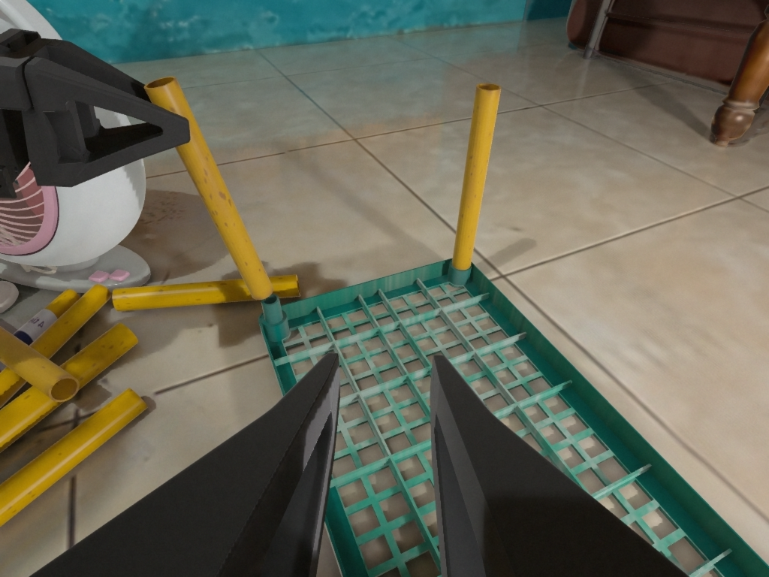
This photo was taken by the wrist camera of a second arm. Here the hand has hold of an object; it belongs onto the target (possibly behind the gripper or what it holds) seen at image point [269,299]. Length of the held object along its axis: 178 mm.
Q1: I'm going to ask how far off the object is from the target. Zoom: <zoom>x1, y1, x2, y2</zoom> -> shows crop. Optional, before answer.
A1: <zoom>210, 210, 310, 310</zoom>
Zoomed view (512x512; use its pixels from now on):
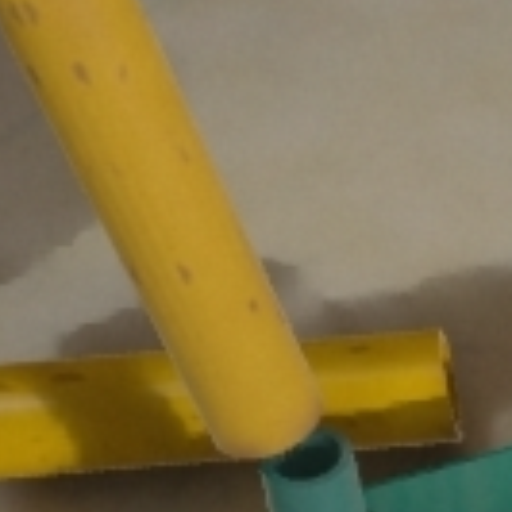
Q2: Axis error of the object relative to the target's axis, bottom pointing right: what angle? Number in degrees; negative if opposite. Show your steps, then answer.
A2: Bottom at (268, 418)
50 mm back along its center line: (156, 190)
If it were straight, that would be at (214, 178)
The difference has a component of 59.3 px left
At about 6.65 px/mm, that's 59.3 / 6.65 = 8.9 mm
Its top leans asin(8.9 / 50) = 10° that way, so its bottom points right
=> +10
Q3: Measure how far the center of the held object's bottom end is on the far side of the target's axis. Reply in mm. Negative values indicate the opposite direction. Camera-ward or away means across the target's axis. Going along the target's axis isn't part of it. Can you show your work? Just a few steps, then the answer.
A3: Bottom at (268, 418), target at (306, 456)
Gap along the axis ≈ 4.8 mm
Pushed straight on, it lands at (272, 439)
Its miss has a component of 23.7 px away from the camera
Scale that way ≈ 3.78 px/mm
Offset = 23.7 / 3.78 = 6.3 mm
=> +6.3
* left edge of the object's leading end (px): (212, 438)
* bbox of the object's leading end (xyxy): [212, 378, 323, 459]
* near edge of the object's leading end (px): (275, 454)
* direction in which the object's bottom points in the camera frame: [0.16, 0.72, 0.68]
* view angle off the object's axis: 52 degrees
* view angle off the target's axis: 49 degrees
